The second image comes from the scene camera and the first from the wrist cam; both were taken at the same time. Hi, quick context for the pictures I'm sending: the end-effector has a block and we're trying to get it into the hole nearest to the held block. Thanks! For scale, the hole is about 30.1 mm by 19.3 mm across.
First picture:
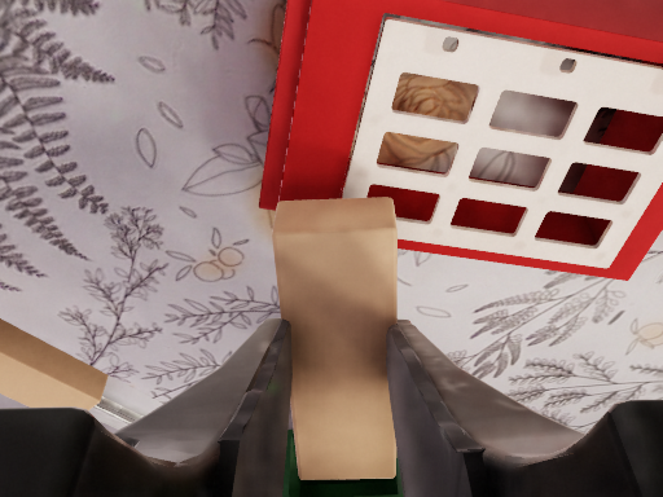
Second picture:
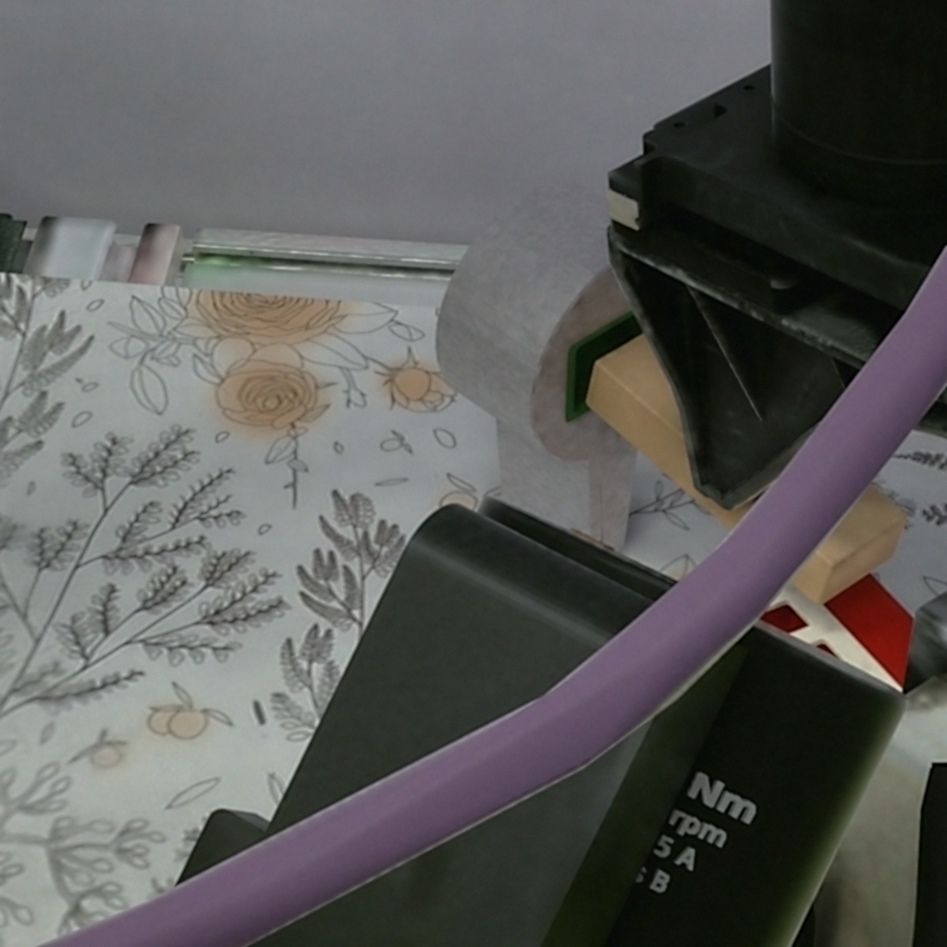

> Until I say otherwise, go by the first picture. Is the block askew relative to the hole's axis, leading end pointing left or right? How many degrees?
Left, 1°
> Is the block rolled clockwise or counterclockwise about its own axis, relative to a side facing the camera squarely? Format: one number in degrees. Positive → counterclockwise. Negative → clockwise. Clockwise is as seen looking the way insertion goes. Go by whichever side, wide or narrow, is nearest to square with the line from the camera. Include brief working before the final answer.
Across its leading end, its midline runs from (300, 459) to (394, 457)
Square to the camera, that would run from (300, 461) to (394, 456)
So it's rolled about 2° clockwise
Final answer: -2
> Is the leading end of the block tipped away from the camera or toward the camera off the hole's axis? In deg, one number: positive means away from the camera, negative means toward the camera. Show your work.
Leading end at (347, 458)
50 mm back along its center line: (339, 309)
If it were straight, that would be at (337, 334)
The difference has a component of 26.7 px away from the camera
At about 3.31 px/mm, that's 26.7 / 3.31 = 8.1 mm
Its back end leans asin(8.1 / 50) = 9° that way, so its leading end points toward the camera
Final answer: -9
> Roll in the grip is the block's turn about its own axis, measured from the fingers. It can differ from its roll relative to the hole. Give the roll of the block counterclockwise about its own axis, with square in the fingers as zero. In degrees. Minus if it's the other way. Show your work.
Across its leading end, its midline runs from (300, 459) to (394, 457)
Square in the fingers, that would run from (300, 460) to (394, 456)
So it's rolled about 1° clockwise
Final answer: -1
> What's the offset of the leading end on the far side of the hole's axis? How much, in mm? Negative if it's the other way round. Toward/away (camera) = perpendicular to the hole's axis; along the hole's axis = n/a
-0.4
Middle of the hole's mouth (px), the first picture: (345, 463)
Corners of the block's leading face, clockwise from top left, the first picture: (301, 438), (392, 436), (396, 480), (298, 482)
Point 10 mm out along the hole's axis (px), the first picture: (343, 442)
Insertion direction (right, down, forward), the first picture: [0.06, 0.75, 0.66]
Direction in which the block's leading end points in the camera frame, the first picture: [0.05, 0.85, 0.53]
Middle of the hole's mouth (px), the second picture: (621, 353)
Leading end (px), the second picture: (627, 359)
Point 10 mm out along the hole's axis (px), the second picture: (652, 374)
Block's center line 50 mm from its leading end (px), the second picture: (782, 492)
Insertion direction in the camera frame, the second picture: [-0.68, -0.48, 0.54]
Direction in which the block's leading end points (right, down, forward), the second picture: [-0.67, -0.60, 0.44]
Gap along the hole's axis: 2.8 mm
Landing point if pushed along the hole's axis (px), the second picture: (619, 354)
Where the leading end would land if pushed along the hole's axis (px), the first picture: (347, 464)
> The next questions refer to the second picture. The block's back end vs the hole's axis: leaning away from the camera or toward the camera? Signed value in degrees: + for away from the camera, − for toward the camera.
+6
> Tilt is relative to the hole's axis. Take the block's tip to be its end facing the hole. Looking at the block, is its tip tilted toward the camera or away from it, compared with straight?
toward
